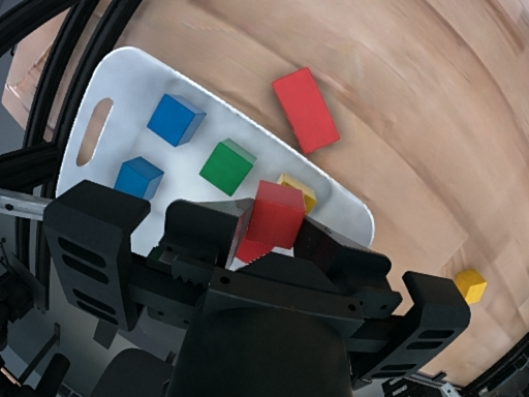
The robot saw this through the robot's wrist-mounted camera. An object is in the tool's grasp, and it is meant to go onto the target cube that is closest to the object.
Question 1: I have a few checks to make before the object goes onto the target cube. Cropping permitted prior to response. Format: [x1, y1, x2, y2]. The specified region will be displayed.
[210, 110, 340, 240]
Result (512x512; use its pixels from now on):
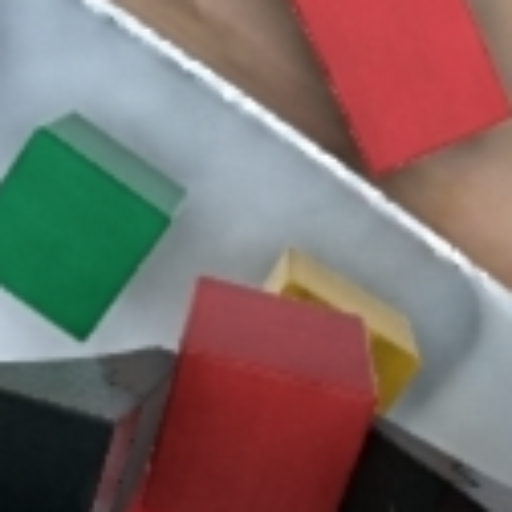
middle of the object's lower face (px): (259, 368)
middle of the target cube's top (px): (313, 386)
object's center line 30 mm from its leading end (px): (255, 458)
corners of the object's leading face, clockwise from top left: (197, 271), (366, 315), (316, 457), (159, 418)
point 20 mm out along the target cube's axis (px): (315, 429)
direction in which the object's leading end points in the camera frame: [0.06, -0.44, 0.90]
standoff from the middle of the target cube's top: 9.0 mm
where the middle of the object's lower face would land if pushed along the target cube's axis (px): (261, 351)
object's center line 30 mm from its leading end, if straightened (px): (252, 438)
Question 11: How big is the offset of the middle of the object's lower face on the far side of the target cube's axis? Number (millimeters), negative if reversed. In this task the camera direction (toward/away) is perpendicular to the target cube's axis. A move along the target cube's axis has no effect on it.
-6.7
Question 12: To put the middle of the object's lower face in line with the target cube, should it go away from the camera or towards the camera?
away
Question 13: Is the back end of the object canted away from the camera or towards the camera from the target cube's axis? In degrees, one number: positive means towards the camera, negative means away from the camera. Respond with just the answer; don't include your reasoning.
-6.6
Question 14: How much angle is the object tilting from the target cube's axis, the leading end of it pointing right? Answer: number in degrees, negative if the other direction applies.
-0.7
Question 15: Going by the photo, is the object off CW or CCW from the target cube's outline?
It's off 16.5° CCW.
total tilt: 6.7 degrees
